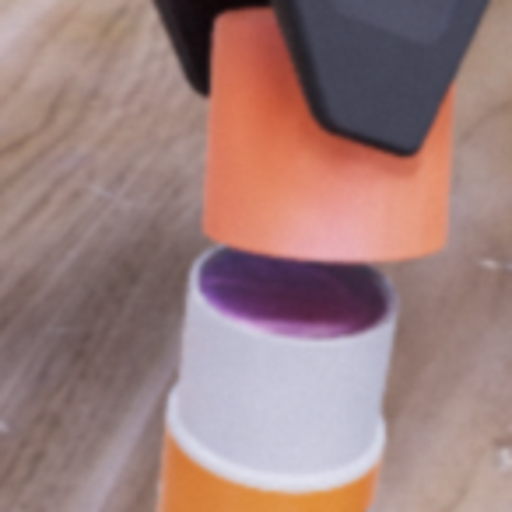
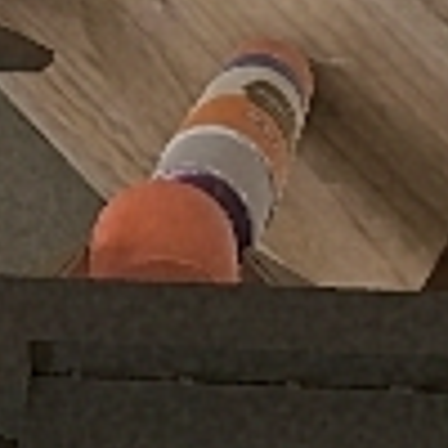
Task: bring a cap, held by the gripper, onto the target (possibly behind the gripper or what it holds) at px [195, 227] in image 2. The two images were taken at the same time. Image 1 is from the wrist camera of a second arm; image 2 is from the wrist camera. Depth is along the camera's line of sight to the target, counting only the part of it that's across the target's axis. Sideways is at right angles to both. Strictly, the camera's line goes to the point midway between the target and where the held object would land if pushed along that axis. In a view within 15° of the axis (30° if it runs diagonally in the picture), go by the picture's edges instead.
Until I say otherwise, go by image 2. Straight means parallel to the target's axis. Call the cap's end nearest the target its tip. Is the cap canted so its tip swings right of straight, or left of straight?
Left

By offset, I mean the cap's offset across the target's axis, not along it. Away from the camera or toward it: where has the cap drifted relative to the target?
Away from it

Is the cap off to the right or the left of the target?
It's off to the left.

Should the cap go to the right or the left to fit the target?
It should go to the right.
